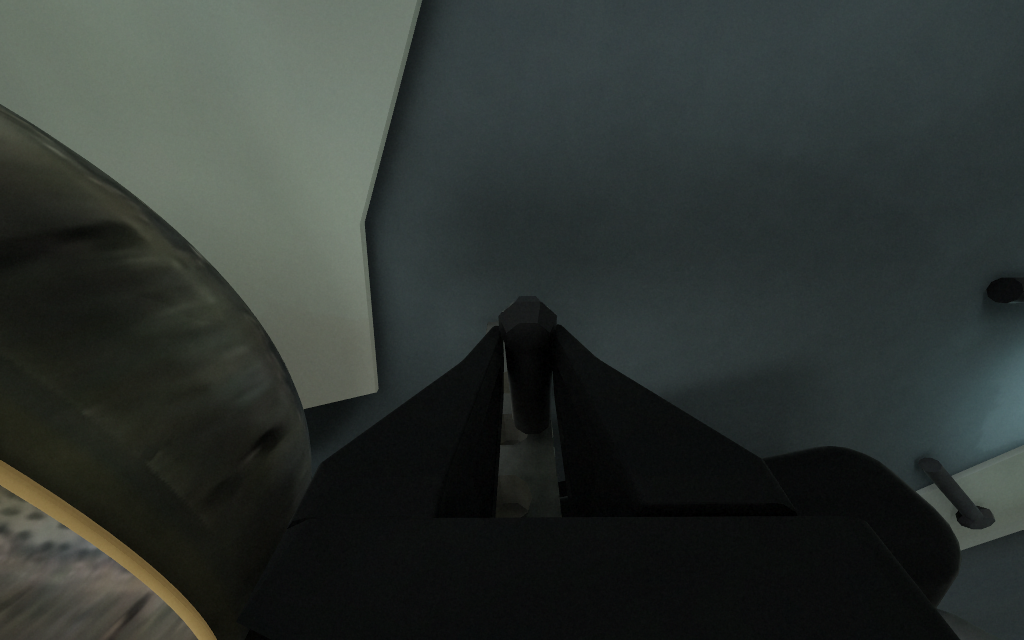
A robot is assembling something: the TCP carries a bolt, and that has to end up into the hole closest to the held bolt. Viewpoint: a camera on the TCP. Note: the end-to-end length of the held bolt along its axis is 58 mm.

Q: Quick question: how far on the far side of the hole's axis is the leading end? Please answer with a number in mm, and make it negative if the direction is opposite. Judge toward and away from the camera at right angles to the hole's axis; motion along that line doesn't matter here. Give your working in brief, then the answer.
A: Leading end at (531, 417), hole at (509, 428)
Gap along the axis ≈ 5.9 mm
Pushed straight in, it lands at (532, 428)
Its miss has a component of 1.5 px towards the camera
Scale that way ≈ 1.83 px/mm
Offset = 1.5 / 1.83 = 0.8 mm
Final answer: -0.8
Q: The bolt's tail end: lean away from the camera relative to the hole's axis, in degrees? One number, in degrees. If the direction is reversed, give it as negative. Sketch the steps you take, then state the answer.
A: If it were straight, the bolt would be seen about 44° from end-on
It's seen about 36° from end-on
Its tail end leans 44 - 36 = 8° towards the camera, so its leading end points away from the camera
Final answer: -8
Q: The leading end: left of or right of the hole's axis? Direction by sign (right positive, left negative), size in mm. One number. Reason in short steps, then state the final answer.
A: Leading end at (531, 417), hole at (509, 428)
Gap along the axis ≈ 5.9 mm
Pushed straight in, it lands at (532, 428)
Its miss has a component of 23.2 px right
Scale that way ≈ 2.37 px/mm
Offset = 23.2 / 2.37 = 9.8 mm
Final answer: +9.8
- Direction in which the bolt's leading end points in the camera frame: [0.06, 0.79, 0.61]
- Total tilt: 9°
